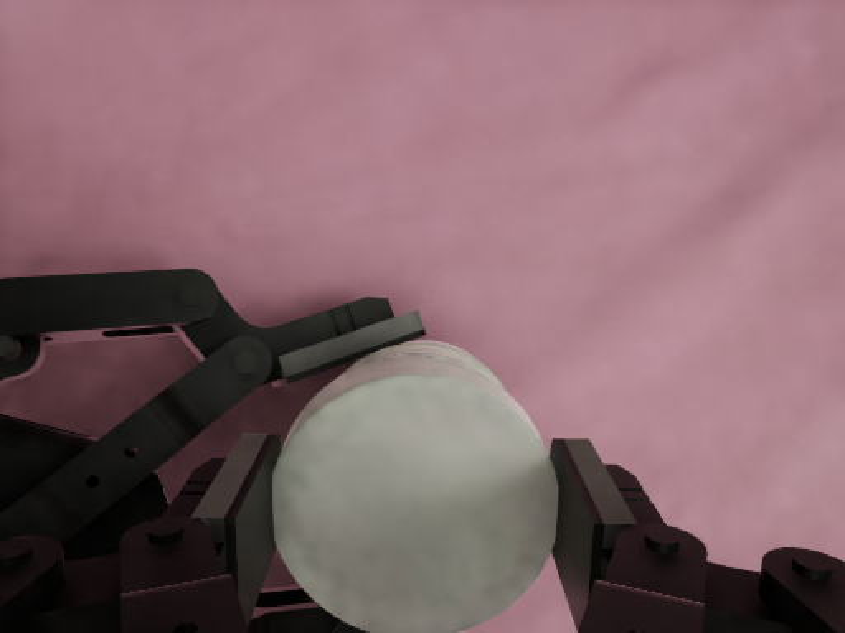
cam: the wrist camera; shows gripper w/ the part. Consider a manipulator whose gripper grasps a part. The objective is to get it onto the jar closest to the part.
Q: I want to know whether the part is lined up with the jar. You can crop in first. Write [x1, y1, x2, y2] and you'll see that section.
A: [180, 123, 690, 633]
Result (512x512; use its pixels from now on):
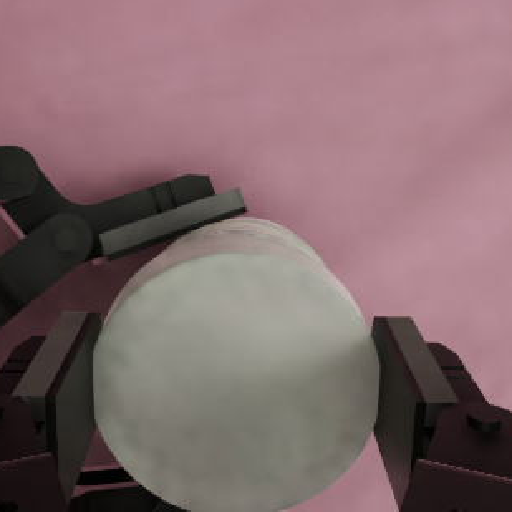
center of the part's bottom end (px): [234, 360]
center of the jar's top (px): [235, 335]
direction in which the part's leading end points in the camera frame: [0.01, -0.24, 0.97]
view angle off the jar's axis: 10.1 degrees
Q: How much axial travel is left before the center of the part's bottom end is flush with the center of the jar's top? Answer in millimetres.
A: Hard to tell when looking along the axis: probably 3 to 21 mm. A look from the side would settle it.
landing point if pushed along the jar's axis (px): [234, 352]
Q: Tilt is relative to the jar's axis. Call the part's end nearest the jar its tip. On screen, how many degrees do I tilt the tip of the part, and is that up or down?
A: 14.1°, down
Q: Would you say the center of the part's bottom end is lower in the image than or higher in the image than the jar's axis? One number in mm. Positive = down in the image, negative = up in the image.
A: 4
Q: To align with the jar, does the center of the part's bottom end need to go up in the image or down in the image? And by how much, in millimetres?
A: up, 4 mm
